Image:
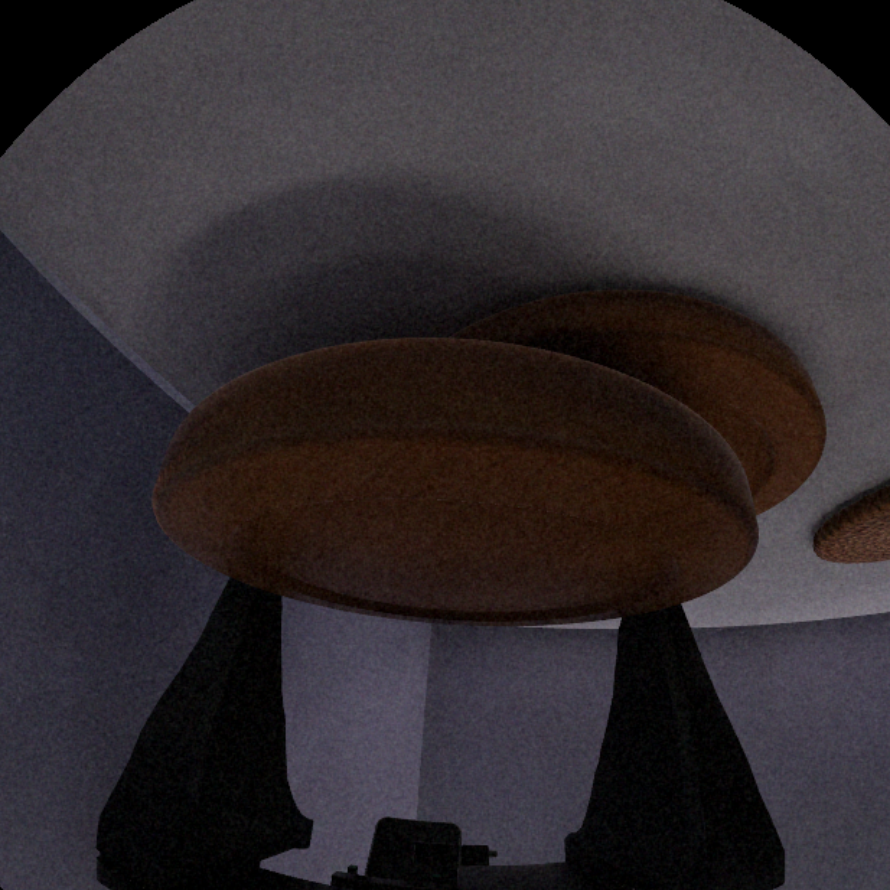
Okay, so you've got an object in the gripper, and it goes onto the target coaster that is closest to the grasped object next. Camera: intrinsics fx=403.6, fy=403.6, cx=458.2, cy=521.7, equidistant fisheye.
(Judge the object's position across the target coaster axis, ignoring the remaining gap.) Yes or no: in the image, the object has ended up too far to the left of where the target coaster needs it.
Yes

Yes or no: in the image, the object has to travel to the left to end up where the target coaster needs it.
No

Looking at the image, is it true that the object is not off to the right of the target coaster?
Yes

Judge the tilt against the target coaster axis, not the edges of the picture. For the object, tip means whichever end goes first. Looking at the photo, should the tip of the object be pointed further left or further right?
It should be pointed further right.

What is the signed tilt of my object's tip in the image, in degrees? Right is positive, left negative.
-2°

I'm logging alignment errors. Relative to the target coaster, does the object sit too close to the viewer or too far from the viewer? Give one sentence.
It sits too close to the viewer.

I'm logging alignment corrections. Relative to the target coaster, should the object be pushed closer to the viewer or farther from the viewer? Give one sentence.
It should be pushed farther from the viewer.

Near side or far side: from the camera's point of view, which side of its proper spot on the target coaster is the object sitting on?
Near side

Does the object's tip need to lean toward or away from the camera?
It needs to lean toward the camera.
